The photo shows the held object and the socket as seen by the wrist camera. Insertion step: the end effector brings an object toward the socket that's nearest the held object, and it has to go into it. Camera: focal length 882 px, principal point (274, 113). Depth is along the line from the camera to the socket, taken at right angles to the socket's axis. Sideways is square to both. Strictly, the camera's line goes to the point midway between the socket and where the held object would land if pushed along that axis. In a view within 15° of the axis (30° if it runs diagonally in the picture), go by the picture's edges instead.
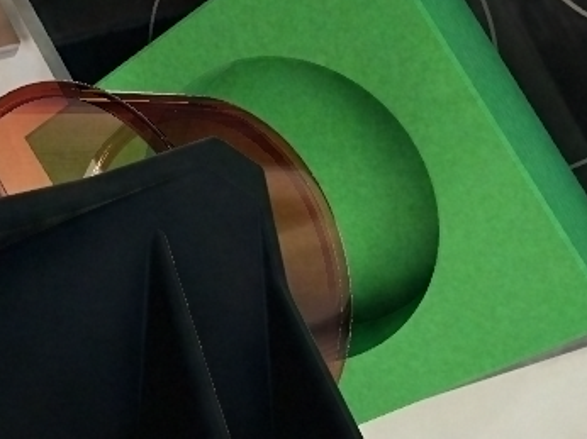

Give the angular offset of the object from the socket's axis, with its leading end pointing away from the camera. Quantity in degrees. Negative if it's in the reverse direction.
-3.9
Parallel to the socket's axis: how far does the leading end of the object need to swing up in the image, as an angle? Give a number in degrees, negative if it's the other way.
16.7
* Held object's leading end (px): (200, 279)
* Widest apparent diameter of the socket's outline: 323 px
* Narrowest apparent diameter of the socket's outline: 278 px
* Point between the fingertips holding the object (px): (218, 163)
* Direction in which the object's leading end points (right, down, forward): [0.60, -0.03, 0.80]
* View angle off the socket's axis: 30.5°
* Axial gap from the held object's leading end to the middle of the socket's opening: 42.8 mm
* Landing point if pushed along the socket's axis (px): (278, 214)
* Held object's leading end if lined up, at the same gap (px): (201, 279)
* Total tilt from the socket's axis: 17.1°
